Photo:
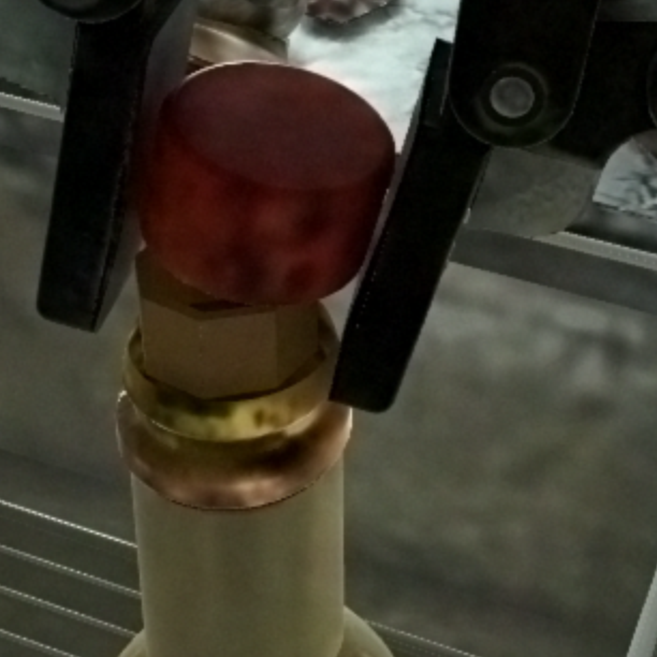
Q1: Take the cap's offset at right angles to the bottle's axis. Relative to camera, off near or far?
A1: Far
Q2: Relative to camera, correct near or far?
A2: Near
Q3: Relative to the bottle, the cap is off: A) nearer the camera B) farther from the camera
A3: B
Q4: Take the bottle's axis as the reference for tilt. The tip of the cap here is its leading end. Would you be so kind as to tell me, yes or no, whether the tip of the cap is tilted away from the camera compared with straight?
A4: Yes
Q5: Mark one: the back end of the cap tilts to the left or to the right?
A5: right
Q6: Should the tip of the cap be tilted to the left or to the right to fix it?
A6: The tip should be tilted to the right.
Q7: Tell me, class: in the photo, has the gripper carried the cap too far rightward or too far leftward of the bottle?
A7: It has carried it too far rightward.
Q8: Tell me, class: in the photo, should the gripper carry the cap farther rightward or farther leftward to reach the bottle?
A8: It should carry it farther leftward.
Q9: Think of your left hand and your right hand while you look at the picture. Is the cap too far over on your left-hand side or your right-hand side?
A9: It's too far over on the right-hand side.
